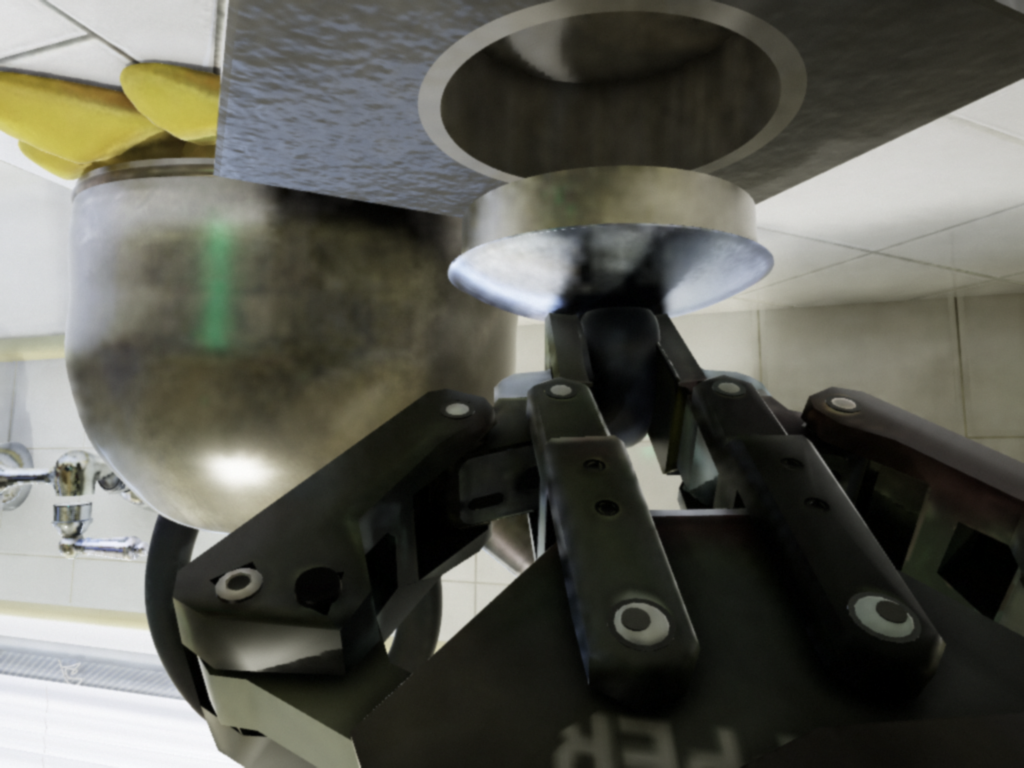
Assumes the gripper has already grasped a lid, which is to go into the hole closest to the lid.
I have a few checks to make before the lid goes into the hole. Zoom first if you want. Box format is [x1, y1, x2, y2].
[420, 0, 980, 560]
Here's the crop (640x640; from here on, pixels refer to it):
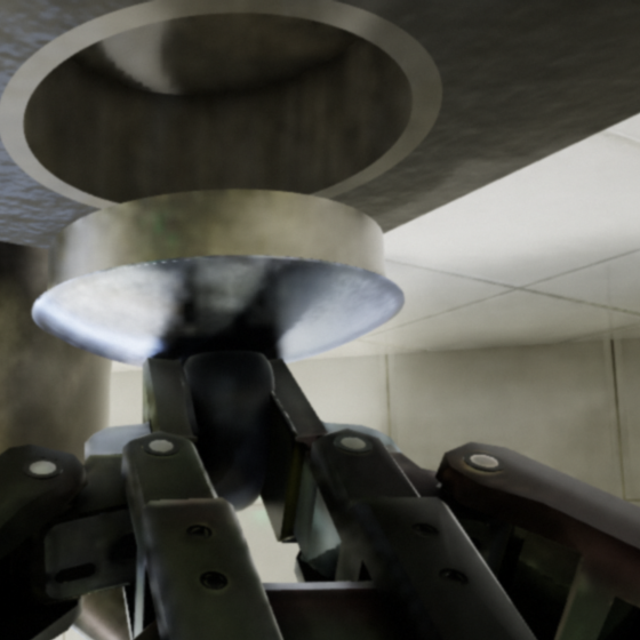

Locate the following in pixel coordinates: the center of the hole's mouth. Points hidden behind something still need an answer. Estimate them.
(211, 135)

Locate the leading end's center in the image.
(211, 257)

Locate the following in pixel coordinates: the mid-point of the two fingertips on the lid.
(209, 400)

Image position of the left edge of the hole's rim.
(27, 145)

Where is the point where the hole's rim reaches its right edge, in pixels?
(407, 124)

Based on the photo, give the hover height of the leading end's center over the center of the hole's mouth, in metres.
0.0224 m

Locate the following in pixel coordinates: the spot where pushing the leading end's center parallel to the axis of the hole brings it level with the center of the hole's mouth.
(210, 155)

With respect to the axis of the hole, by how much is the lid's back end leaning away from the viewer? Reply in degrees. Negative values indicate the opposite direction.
1

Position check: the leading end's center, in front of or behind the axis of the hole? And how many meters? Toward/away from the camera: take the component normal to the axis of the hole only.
Behind, 0.0085 m

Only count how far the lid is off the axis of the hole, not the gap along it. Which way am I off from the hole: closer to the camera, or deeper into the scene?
Deeper into the scene.

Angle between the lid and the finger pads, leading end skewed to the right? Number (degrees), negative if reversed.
1
